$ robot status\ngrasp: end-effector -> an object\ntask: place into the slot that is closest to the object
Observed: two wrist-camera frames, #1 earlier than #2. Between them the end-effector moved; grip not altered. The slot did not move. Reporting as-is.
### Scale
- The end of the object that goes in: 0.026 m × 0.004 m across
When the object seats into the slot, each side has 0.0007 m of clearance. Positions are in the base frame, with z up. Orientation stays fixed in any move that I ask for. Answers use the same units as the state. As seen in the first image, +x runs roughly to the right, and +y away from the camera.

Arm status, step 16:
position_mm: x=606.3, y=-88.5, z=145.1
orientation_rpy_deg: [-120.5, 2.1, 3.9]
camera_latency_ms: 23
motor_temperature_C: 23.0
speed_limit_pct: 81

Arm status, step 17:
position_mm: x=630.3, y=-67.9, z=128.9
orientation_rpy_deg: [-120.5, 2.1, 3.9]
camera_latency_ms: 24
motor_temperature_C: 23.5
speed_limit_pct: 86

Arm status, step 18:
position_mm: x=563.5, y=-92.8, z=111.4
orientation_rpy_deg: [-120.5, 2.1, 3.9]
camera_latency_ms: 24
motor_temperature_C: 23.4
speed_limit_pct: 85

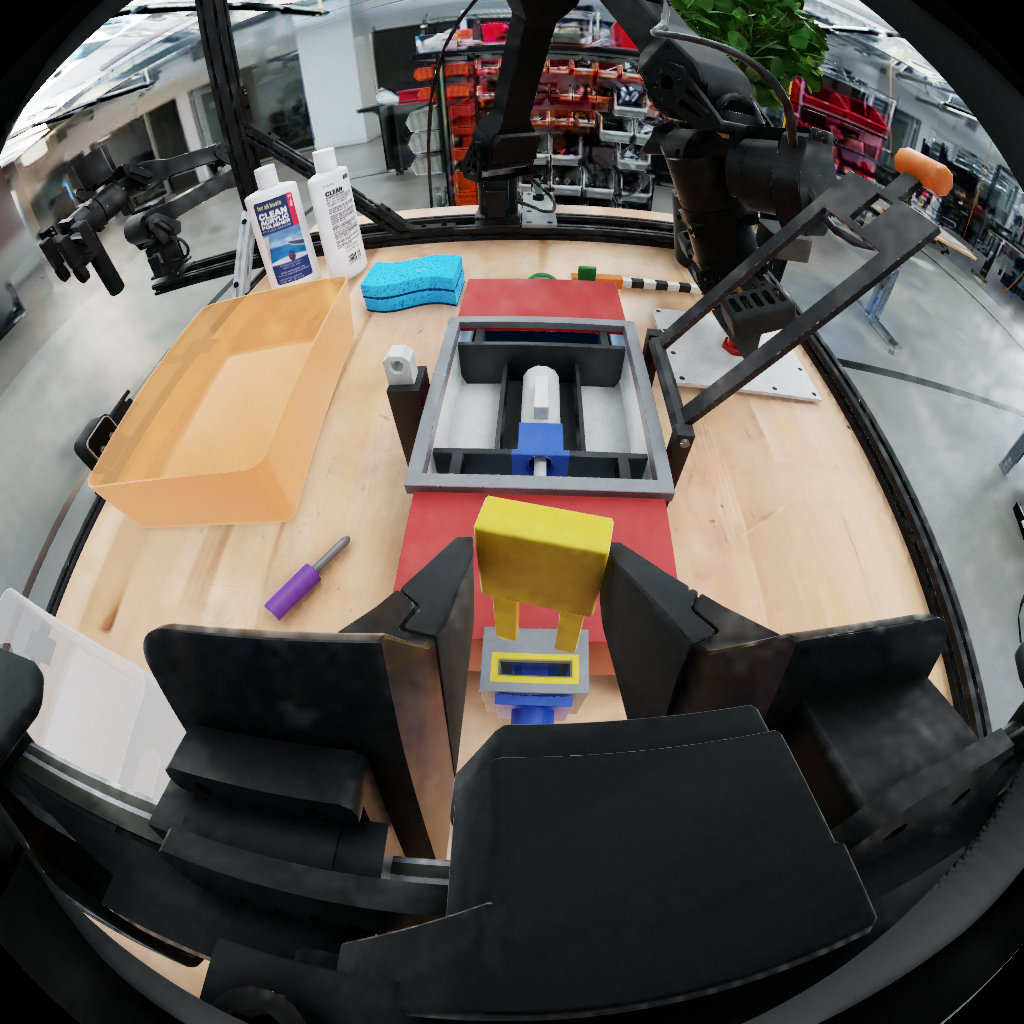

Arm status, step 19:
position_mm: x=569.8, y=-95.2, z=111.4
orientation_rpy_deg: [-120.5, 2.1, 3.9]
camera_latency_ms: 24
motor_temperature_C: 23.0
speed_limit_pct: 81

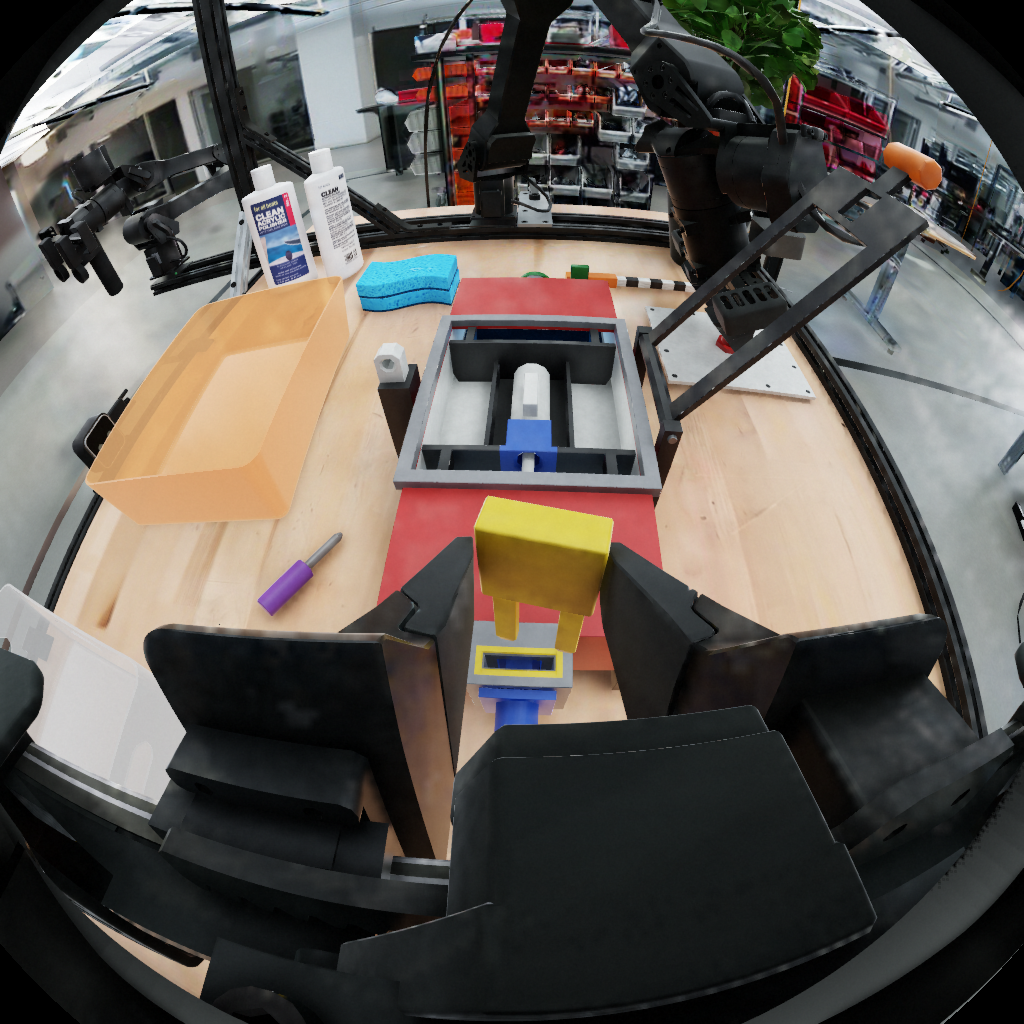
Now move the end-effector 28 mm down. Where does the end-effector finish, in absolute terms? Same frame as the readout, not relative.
x=569.8, y=-95.2, z=83.4
